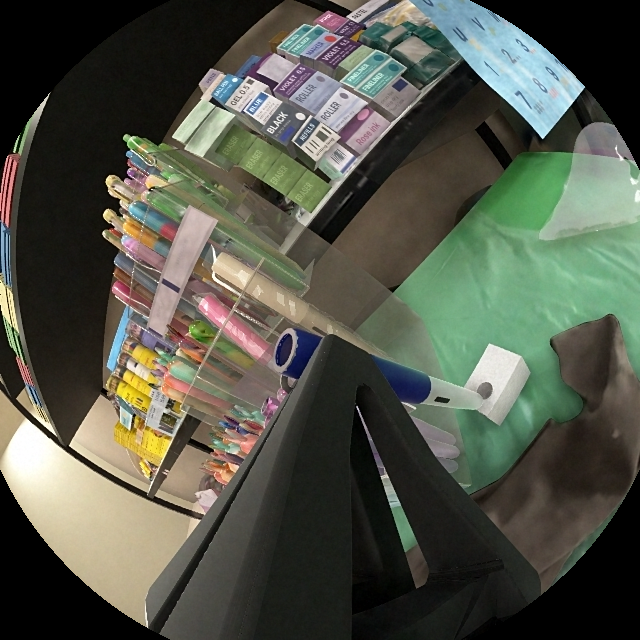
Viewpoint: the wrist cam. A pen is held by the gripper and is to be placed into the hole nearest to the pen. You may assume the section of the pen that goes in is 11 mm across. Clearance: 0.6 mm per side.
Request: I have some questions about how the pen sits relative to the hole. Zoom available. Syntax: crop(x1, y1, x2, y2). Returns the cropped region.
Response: crop(420, 370, 520, 470)
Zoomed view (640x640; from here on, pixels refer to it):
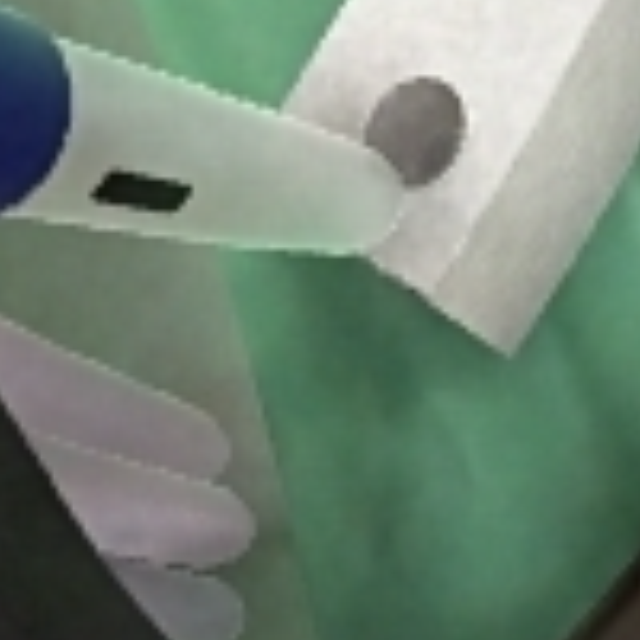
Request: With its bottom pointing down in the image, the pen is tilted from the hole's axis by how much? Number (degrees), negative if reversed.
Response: -14
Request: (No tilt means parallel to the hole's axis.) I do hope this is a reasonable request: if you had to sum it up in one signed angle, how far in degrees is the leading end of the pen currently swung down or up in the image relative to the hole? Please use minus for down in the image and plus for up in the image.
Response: +14°
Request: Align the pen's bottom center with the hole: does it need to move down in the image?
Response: no
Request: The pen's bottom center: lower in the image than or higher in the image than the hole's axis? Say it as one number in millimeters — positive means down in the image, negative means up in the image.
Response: 4.9
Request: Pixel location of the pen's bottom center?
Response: (366, 203)
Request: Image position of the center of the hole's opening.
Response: (413, 133)
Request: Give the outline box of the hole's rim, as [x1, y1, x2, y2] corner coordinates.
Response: [362, 77, 466, 189]
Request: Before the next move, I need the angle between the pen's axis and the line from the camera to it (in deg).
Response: 18°
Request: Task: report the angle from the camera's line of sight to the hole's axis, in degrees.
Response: 29°
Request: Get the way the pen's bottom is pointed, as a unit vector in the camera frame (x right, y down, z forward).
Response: [0.79, 0.33, 0.51]
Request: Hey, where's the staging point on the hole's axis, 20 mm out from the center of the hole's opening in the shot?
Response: (342, 68)
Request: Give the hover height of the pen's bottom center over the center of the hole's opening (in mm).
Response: 2.9 mm
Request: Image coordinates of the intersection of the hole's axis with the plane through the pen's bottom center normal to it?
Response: (404, 124)
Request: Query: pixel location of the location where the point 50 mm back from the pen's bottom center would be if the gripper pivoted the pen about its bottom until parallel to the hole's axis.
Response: (133, 27)
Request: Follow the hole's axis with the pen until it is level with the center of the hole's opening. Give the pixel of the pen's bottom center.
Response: (376, 210)
